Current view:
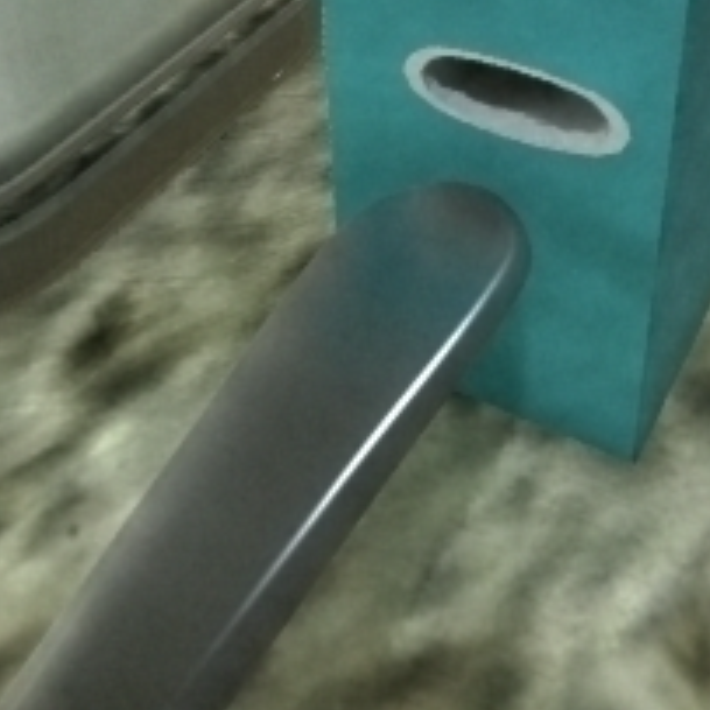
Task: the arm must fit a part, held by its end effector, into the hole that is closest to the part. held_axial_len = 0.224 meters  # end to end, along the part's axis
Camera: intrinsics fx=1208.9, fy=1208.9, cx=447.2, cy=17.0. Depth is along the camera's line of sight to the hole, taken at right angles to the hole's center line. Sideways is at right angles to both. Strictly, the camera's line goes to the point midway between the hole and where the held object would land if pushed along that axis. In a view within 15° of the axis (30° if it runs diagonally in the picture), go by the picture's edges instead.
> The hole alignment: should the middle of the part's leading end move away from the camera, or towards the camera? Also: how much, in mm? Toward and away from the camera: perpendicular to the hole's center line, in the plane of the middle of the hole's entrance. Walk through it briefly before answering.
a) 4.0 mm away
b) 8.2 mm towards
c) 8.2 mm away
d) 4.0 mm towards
Leading end at (474, 195), hole at (512, 101)
Gap along the axis ≈ 5.8 mm
Pushed straight in, it lands at (499, 164)
Its miss has a component of 57.0 px away from the camera
Scale that way ≈ 6.97 px/mm
Offset = 57.0 / 6.97 = 8.2 mm
Answer: b
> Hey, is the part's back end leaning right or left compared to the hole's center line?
right
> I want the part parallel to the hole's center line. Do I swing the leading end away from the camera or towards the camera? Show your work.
If it were straight, the part would be seen about 46° from end-on
It's seen about 36° from end-on
Its back end leans 46 - 36 = 10° towards the camera, so its leading end points away from the camera
Answer: towards
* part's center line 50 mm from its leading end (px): (220, 550)
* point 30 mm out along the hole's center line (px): (360, 281)
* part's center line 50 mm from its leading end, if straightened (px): (161, 585)
